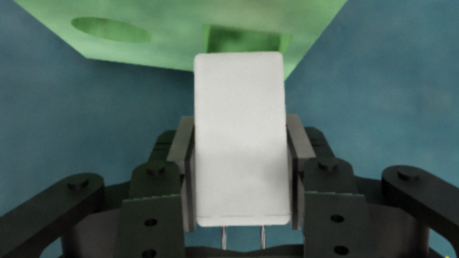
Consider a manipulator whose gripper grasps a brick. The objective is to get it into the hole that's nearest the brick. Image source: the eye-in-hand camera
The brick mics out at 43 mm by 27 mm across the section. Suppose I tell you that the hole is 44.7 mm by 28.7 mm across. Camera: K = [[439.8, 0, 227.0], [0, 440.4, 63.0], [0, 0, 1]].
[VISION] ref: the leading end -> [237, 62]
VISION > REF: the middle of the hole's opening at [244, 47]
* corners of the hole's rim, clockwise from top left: [201, 22], [294, 34], [276, 66], [206, 57]
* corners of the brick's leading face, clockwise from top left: [193, 52], [282, 49], [271, 69], [203, 71]
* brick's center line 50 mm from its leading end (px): [242, 211]
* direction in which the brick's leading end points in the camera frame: [-0.03, -0.99, 0.15]
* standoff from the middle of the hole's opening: 6.0 mm
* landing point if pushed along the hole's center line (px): [239, 45]
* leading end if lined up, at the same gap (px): [242, 63]
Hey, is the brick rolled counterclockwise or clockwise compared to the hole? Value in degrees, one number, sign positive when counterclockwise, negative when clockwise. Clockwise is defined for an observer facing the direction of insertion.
2
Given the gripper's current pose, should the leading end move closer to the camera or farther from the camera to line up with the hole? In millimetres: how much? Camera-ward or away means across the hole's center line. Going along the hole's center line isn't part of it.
farther, 1.7 mm
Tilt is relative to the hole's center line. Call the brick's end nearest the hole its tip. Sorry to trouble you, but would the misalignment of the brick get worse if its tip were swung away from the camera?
No
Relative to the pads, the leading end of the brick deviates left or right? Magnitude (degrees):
0°
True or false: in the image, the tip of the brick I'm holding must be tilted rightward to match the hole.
True
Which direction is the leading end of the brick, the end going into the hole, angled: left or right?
left
